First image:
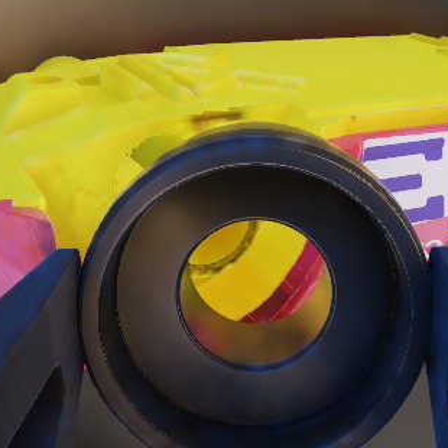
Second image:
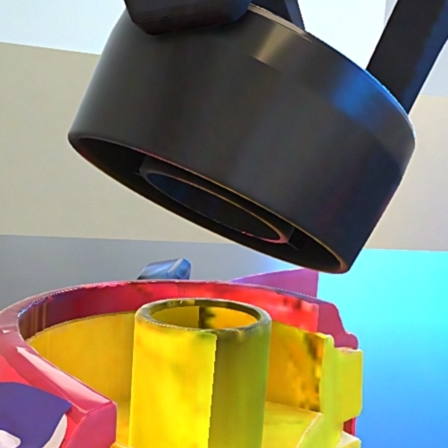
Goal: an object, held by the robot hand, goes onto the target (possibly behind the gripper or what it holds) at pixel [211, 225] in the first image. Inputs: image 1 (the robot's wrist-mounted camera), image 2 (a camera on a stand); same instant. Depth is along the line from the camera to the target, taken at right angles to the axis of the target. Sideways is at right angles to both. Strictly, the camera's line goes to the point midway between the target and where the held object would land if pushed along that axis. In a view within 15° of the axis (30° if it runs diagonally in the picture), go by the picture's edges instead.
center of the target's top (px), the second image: (205,313)
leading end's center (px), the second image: (213,211)
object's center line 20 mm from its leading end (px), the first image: (256,308)
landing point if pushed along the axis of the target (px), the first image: (214,221)
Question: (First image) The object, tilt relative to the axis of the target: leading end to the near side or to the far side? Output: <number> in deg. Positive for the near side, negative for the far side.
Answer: -24
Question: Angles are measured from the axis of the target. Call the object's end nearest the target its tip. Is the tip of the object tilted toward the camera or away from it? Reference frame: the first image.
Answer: away
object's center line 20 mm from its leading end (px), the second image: (270,96)
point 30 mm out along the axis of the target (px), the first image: (297,302)
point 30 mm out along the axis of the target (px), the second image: (218,116)
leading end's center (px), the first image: (256,258)
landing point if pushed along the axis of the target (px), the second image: (206,314)
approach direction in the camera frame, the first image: [-0.48, -0.24, 0.84]
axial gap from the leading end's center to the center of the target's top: 16.0 mm
